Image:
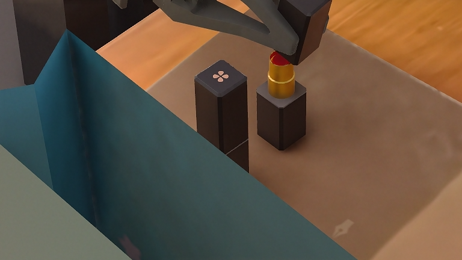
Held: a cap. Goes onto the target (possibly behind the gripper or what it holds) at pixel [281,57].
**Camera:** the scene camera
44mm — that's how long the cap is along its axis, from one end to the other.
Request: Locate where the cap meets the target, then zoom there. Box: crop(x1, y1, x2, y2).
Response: crop(240, 0, 360, 120)
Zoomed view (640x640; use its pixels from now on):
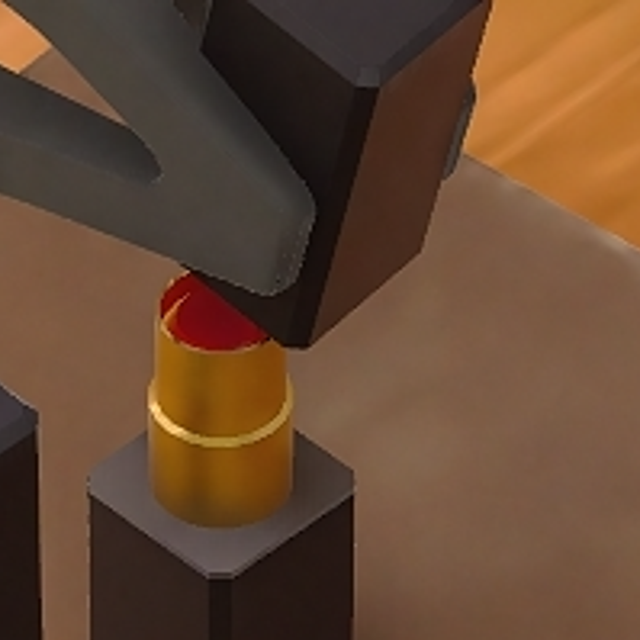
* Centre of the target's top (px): [220, 309]
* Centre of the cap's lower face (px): [286, 237]
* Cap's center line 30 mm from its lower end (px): [335, 53]
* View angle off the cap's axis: 38°
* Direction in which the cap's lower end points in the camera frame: [-0.13, 0.55, 0.82]
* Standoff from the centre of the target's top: 8.5 mm
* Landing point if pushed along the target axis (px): [286, 300]
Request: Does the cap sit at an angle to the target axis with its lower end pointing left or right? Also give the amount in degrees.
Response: Left, 9°
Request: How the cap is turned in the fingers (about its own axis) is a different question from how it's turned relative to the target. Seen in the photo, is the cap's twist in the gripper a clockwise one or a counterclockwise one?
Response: It's a counterclockwise twist.
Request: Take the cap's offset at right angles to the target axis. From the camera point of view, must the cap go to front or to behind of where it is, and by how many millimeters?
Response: To front, 1.3 mm
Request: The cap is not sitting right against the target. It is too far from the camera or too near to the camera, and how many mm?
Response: Too far from the camera, by 1.3 mm.
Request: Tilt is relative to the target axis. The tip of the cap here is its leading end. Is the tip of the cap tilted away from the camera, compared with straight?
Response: Yes
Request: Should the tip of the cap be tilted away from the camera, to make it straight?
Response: No
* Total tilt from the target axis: 14°
